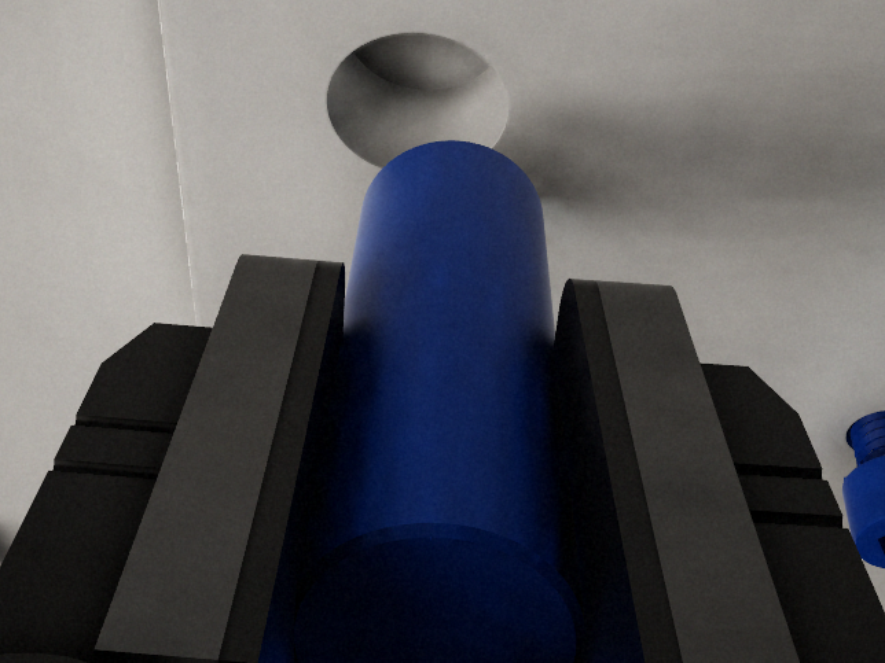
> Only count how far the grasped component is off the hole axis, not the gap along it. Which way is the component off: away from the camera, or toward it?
away

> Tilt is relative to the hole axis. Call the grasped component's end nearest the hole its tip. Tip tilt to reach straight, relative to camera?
17° toward the camera.

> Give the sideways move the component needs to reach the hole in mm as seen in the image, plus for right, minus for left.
-3.9 mm

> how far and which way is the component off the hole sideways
3.9 mm right

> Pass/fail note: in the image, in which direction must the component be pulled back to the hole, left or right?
Left
